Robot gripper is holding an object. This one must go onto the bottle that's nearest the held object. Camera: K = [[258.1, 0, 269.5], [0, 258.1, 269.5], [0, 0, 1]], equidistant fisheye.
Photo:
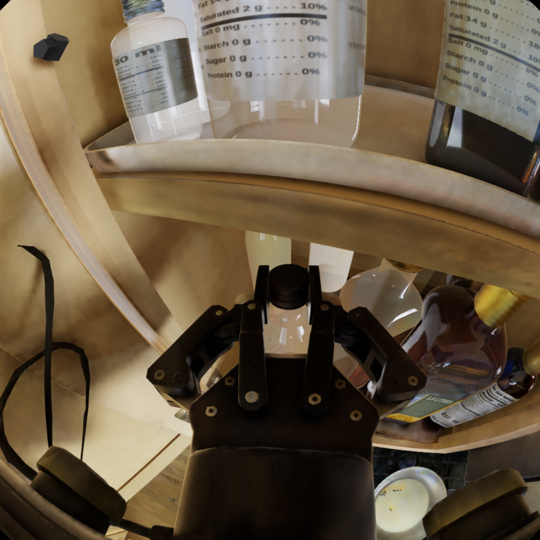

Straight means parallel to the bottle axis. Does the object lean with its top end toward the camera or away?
away
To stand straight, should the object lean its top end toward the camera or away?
toward
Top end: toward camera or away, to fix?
toward
